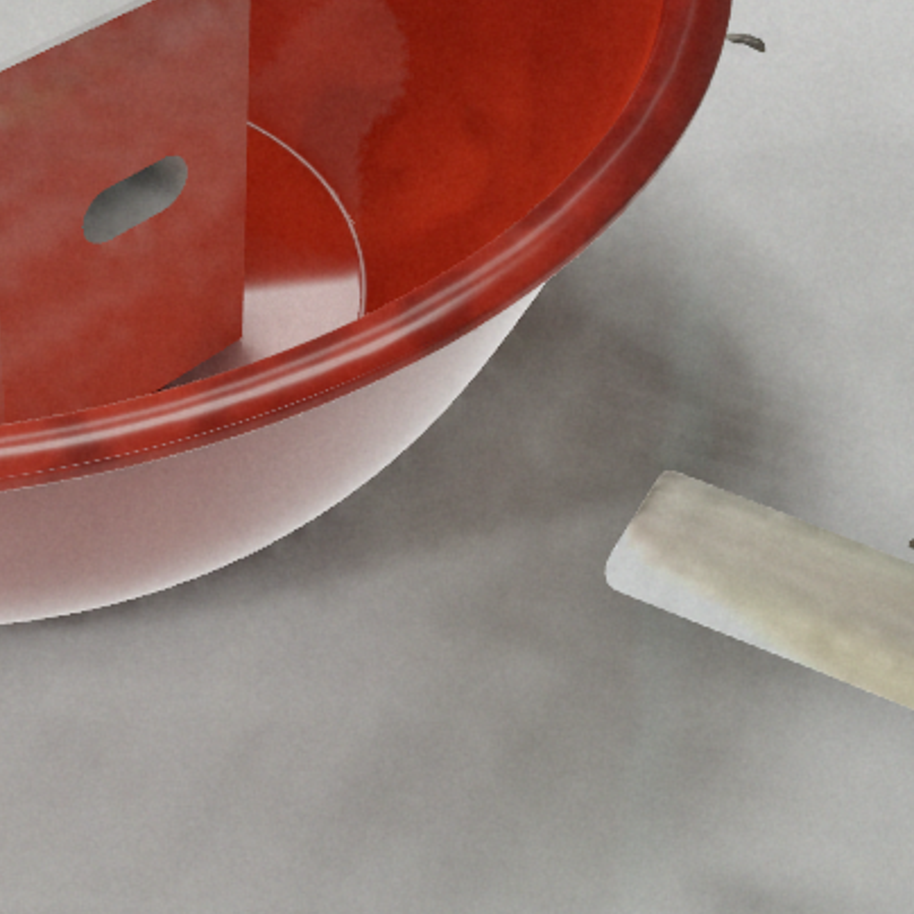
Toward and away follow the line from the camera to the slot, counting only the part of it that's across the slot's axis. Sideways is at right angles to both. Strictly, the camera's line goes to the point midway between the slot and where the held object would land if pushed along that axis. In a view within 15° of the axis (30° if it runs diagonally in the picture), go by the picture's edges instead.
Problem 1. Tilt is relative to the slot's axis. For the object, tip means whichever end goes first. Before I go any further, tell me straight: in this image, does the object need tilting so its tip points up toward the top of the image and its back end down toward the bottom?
Yes
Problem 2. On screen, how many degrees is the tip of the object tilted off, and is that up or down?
11°, down
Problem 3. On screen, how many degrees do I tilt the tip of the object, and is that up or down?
11°, up
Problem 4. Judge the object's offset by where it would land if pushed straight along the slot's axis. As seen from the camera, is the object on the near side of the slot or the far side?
near
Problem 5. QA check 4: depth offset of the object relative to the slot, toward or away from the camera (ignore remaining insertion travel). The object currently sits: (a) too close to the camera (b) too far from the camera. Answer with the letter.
a
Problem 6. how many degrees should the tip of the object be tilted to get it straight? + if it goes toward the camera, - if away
-9°
